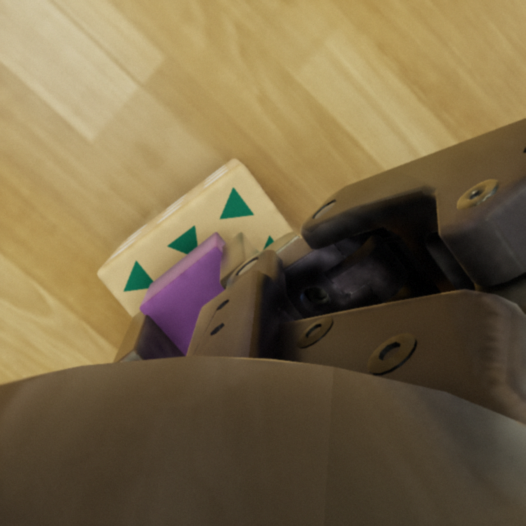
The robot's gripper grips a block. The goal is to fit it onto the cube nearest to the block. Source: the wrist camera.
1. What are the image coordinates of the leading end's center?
[210, 291]

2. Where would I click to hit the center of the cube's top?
[224, 290]

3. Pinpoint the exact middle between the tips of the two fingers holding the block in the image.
[213, 306]

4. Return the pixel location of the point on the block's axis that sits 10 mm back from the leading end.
[210, 300]

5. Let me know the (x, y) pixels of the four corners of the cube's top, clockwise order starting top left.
[94, 274], [242, 162], [347, 305], [207, 408]

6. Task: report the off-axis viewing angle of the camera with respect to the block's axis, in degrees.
14

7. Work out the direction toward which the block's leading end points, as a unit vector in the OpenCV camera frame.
[-0.07, -0.20, 0.98]

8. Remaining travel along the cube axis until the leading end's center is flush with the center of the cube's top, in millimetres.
Hard to tell from nearly end-on: roughly 0 to 7 mm. A look from the side would help.

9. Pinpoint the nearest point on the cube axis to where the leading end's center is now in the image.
[224, 291]

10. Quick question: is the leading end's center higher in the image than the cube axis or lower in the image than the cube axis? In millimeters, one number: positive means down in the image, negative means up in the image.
0

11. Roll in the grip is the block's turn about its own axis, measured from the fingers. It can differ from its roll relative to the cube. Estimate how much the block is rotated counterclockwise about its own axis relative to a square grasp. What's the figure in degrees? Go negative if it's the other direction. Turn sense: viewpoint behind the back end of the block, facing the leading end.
0

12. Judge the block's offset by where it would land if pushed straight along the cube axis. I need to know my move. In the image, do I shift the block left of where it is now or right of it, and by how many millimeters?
Right of it, 4 mm
